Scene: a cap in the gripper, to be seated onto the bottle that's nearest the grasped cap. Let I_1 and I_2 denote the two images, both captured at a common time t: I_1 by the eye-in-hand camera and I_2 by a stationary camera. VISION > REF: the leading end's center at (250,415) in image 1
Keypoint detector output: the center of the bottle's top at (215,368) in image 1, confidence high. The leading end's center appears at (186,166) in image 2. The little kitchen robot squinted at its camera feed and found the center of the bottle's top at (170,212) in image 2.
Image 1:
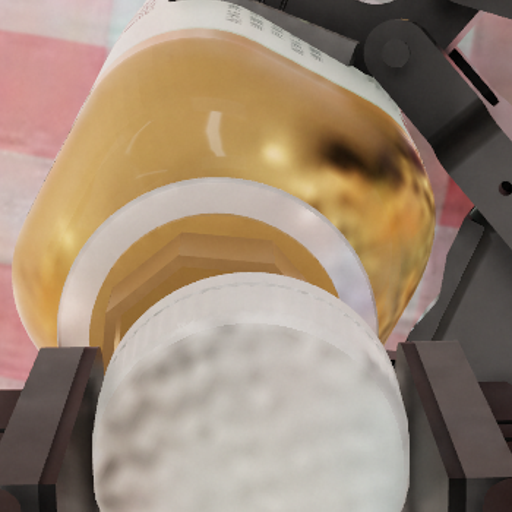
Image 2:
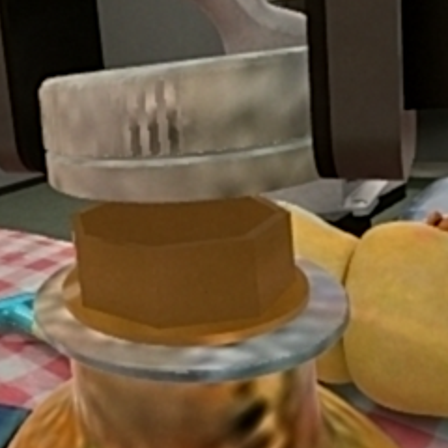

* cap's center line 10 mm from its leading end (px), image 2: (178,89)
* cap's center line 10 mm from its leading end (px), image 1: (250,454)
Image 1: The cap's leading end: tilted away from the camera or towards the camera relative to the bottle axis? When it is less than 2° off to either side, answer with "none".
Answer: none
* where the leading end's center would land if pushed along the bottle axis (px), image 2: (191,220)
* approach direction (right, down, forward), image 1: [0.00, -0.19, 0.98]
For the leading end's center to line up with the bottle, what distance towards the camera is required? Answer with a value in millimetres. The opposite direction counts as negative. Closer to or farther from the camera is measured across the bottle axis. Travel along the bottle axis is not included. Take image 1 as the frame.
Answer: 3
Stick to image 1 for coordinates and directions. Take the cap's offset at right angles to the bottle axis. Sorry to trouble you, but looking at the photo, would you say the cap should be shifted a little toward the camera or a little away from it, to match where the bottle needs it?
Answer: toward
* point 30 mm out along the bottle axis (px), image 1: (208,484)
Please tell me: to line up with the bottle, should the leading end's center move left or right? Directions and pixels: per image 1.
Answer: left
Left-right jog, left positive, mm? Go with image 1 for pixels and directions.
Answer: 4 mm
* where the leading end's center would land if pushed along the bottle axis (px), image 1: (250,390)
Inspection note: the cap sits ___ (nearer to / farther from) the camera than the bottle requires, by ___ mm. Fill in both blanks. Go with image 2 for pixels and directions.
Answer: Nearer to, 4 mm
